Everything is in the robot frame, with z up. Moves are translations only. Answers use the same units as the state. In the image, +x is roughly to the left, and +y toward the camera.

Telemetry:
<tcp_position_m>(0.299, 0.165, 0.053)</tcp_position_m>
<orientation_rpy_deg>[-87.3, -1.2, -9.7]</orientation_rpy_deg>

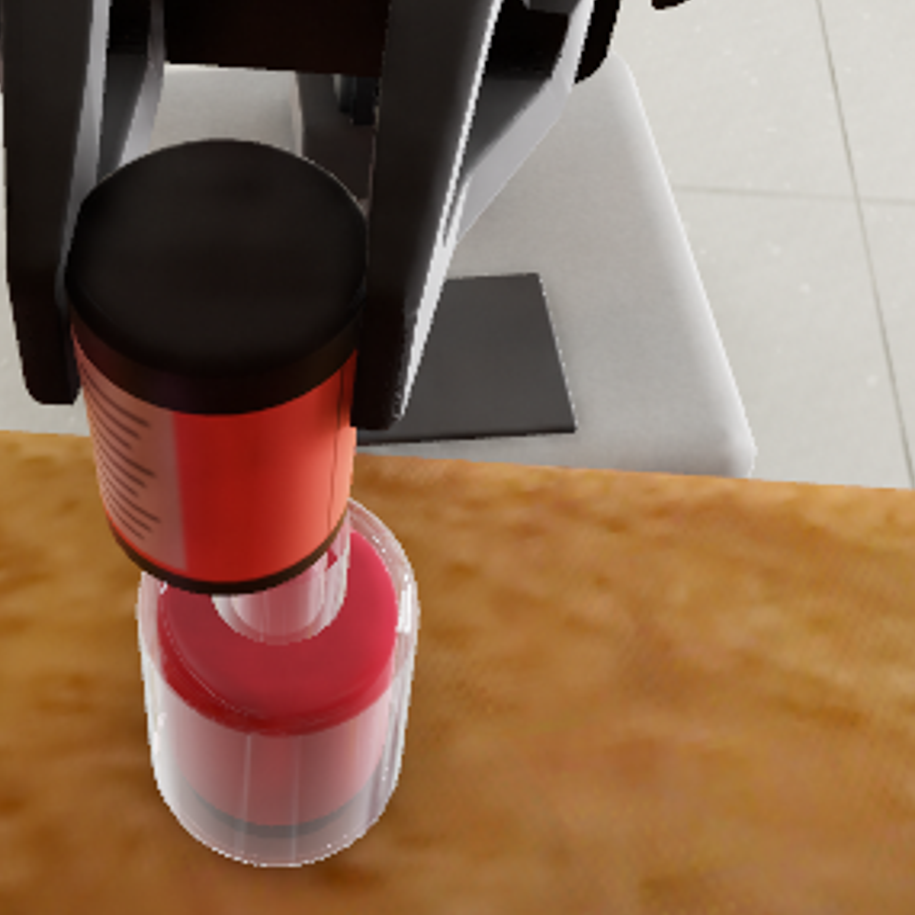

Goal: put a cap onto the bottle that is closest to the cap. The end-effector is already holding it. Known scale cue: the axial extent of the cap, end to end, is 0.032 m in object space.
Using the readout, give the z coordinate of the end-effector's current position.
0.053
